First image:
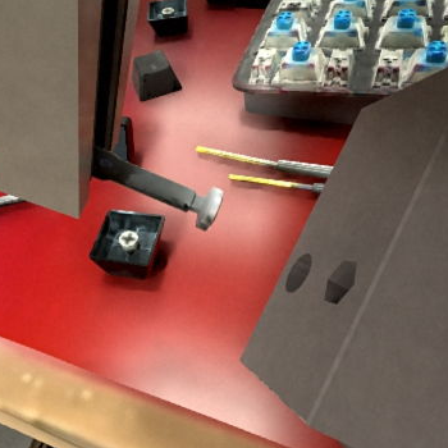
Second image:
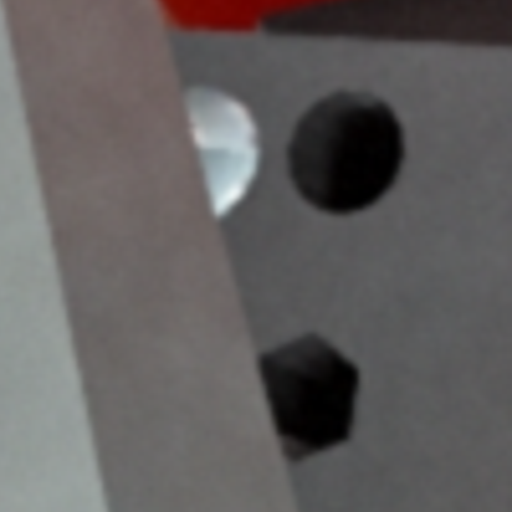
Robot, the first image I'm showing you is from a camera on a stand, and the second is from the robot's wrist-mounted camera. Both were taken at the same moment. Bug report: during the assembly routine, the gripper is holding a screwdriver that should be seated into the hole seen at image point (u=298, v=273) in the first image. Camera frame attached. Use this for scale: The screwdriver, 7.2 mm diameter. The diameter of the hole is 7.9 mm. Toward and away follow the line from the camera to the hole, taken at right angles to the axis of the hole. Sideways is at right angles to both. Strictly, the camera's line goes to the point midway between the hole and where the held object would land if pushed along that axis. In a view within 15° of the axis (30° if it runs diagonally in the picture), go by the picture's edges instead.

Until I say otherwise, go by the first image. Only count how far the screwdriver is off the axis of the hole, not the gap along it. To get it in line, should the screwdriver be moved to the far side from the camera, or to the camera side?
To the far side from the camera, 5 mm.
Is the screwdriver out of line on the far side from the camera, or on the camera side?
On the camera side, 5 mm.
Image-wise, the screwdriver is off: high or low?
High
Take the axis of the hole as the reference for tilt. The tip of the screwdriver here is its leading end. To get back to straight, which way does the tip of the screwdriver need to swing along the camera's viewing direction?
Away from the camera
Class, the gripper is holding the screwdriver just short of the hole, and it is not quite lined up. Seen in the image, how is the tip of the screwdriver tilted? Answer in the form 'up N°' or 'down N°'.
up 5°
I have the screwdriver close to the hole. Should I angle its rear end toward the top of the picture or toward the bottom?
Top
